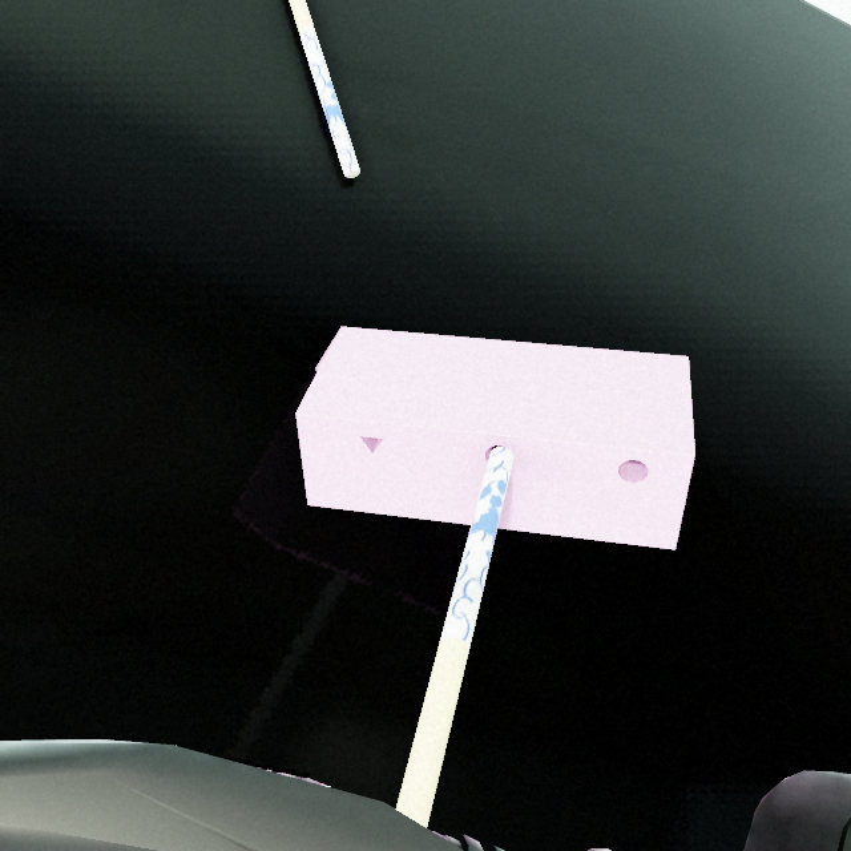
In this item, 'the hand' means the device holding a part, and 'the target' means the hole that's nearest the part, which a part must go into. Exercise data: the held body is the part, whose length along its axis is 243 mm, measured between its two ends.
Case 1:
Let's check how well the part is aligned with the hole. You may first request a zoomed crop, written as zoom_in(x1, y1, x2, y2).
zoom_in(440, 400, 580, 540)
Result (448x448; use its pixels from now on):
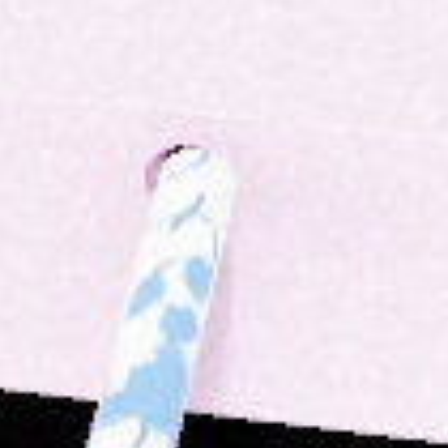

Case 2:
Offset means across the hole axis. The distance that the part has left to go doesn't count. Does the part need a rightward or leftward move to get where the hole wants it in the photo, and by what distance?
Leftward, 0.8 mm

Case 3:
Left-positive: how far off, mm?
-0.8 mm

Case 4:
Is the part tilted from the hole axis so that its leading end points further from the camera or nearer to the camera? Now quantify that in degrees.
0°

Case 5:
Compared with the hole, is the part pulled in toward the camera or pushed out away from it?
Pulled in

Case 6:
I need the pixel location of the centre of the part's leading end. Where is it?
[200, 173]

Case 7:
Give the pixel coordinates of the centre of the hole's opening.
[190, 181]

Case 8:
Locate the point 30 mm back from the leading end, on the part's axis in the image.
[146, 386]

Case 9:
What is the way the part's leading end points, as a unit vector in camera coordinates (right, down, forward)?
[0.22, -0.59, 0.78]

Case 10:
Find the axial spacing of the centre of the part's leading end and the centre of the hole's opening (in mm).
1.2 mm

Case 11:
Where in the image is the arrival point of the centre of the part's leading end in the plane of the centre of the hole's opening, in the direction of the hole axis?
[201, 166]
